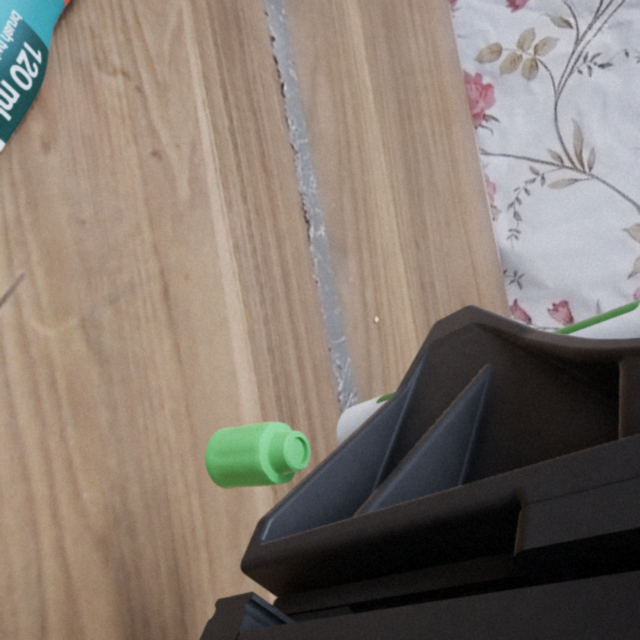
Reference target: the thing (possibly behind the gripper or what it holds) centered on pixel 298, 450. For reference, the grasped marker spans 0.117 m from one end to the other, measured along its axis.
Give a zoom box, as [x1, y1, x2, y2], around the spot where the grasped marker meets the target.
[240, 340, 420, 520]
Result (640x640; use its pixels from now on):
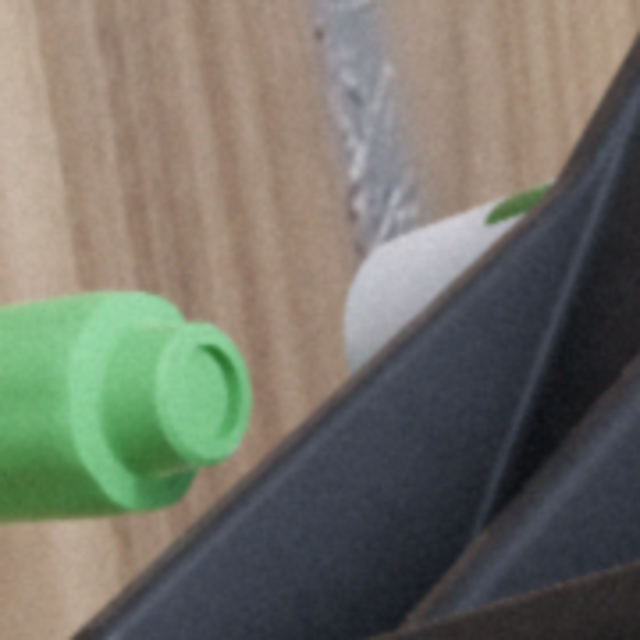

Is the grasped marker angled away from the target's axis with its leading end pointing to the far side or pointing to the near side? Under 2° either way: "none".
Far side

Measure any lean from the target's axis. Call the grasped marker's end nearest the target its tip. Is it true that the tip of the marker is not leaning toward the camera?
Yes

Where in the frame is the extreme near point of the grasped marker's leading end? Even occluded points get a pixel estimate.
(341, 365)

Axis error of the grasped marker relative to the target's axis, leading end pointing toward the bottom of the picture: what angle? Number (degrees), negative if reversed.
7

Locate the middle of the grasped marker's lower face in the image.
(431, 352)

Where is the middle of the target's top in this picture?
(209, 393)

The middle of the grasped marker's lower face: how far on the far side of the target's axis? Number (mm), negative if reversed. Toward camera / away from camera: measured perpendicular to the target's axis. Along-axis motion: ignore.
8.2

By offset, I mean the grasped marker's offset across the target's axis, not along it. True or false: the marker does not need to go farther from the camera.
True

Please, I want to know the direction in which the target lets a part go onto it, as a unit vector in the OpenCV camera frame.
[-0.77, 0.20, 0.61]

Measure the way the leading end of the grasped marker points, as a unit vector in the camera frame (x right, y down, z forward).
[-0.60, 0.33, 0.73]

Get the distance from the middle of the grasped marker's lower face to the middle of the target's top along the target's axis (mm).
14.6 mm
